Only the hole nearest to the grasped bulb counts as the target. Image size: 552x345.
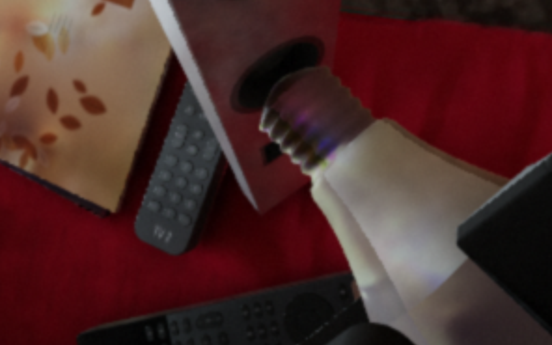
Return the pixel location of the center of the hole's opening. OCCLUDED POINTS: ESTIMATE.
(279, 76)
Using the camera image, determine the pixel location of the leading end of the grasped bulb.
(281, 84)
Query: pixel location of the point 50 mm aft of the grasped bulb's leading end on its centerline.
(403, 209)
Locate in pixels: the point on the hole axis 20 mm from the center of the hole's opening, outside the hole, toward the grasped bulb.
(320, 126)
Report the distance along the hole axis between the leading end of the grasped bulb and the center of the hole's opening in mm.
4.3 mm
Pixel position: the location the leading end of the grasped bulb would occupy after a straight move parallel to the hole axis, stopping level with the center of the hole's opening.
(272, 73)
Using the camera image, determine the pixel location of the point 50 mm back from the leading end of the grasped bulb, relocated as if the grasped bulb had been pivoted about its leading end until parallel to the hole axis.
(391, 221)
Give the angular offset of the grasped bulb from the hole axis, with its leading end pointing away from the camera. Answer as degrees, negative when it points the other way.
-7
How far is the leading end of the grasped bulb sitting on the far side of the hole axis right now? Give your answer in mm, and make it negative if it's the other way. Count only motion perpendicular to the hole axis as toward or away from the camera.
-4.7
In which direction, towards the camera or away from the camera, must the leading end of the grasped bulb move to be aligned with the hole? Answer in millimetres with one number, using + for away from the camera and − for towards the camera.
4.7
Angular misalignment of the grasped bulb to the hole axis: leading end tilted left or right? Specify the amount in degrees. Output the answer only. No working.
Left, 5°
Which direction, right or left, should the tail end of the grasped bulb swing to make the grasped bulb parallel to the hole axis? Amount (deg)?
Left, 5°
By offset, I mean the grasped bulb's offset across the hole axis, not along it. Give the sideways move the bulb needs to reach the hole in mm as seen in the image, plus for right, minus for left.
+1.0 mm
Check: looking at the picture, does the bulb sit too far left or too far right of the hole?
Too far left
